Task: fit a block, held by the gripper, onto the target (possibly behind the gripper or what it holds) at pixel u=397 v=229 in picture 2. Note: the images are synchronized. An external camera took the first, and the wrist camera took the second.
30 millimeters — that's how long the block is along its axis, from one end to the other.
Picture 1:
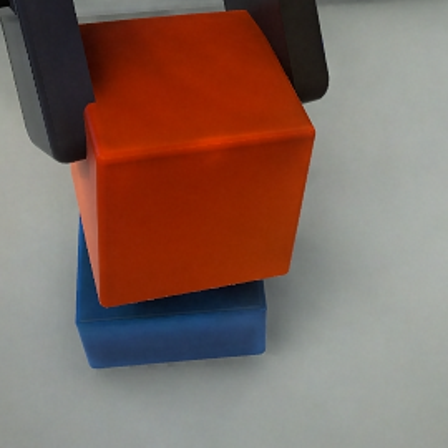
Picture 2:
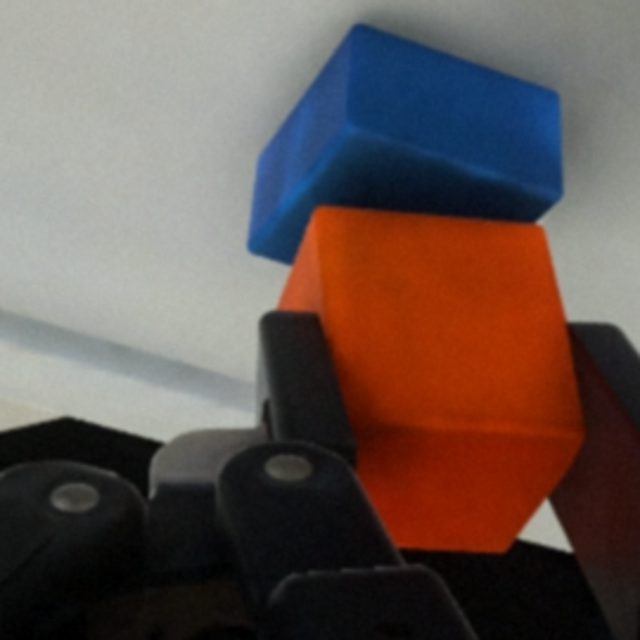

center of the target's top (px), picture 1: (167, 229)
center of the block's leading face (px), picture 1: (175, 221)
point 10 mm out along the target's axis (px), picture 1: (162, 193)
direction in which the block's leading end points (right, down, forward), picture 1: [-0.11, 0.75, 0.65]
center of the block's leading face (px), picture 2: (397, 282)
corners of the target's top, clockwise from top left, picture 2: (347, 126), (571, 199), (440, 316), (242, 256)
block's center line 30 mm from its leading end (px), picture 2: (429, 494)
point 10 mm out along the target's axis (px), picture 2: (394, 296)
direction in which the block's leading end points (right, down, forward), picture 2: [-0.01, -0.76, 0.65]
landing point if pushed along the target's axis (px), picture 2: (398, 243)
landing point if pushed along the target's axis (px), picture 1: (177, 242)
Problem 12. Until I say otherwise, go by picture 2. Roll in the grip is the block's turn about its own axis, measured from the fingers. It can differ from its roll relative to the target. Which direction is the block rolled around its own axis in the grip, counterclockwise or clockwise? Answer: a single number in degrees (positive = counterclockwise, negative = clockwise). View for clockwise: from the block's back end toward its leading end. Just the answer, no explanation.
-7.5
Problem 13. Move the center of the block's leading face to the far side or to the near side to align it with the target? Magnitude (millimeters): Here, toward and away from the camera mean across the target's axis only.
near side, 3.2 mm
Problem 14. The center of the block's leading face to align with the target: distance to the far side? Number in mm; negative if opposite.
-3.2
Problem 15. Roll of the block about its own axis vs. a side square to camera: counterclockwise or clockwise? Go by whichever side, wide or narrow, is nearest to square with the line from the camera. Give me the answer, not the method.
clockwise
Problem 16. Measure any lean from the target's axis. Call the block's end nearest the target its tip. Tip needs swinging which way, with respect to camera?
Toward the camera.
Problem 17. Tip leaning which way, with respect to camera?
Away from the camera.
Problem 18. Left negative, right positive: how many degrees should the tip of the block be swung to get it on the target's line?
8.9°
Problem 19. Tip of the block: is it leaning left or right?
Left.
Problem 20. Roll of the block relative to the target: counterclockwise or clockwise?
counterclockwise
